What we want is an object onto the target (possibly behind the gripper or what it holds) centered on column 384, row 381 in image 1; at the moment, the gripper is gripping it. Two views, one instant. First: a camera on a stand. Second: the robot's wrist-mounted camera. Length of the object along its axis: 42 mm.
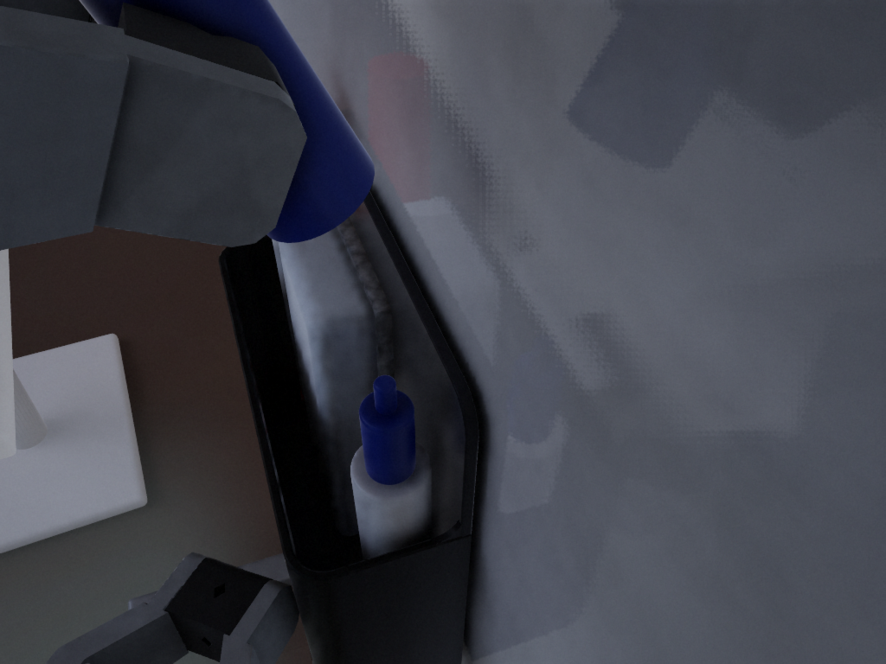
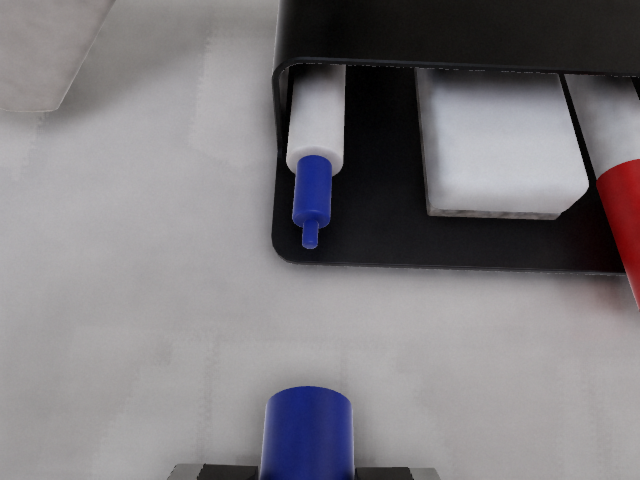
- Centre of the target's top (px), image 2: (309, 246)

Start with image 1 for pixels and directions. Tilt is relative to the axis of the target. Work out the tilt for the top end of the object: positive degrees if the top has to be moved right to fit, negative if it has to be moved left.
+24°

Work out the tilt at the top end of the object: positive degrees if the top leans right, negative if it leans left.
-24°
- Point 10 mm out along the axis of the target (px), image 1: (382, 344)
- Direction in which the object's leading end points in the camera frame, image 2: [0.01, -0.64, 0.77]
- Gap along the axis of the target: 43.1 mm
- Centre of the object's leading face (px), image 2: (309, 409)
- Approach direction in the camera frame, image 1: [-0.02, 0.71, 0.70]
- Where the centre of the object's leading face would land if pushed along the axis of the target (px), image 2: (315, 233)
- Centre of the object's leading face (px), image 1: (316, 192)
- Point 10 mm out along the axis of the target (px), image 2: (308, 280)

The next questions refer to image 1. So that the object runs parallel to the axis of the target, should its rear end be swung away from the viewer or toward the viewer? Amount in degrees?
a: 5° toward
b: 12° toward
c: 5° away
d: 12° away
c
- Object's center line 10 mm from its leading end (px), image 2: (307, 456)
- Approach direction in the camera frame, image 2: [0.03, -0.90, 0.43]

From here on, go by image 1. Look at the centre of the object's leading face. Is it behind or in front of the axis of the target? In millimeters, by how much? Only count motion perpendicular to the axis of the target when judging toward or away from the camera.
In front, 0.1 mm
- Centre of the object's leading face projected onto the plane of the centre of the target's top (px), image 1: (339, 386)
